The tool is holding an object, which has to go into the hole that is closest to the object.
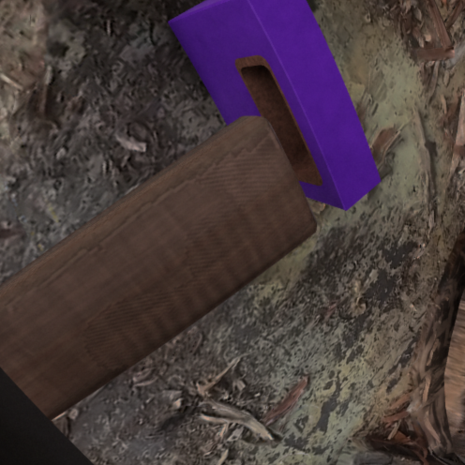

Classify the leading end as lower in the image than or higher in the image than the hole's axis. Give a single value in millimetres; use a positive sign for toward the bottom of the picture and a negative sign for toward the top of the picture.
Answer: 16.0
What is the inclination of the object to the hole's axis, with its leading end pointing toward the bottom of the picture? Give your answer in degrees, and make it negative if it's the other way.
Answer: 1
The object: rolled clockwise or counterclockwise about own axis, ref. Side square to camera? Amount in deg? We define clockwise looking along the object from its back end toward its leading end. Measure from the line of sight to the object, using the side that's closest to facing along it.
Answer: clockwise, 24°
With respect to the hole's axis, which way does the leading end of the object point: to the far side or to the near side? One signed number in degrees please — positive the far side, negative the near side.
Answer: -1
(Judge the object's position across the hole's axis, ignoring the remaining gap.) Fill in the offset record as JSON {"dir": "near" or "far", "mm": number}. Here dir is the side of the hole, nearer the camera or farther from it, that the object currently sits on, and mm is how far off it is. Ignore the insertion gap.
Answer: {"dir": "near", "mm": 18.3}
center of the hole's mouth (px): (280, 122)
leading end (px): (285, 171)
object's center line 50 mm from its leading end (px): (171, 252)
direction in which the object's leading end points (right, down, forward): [0.82, -0.58, 0.02]
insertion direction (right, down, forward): [0.80, -0.60, 0.04]
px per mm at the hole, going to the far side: 1.1
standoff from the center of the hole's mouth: 19.9 mm
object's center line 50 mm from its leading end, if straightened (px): (174, 255)
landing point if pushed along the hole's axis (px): (322, 142)
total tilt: 2°
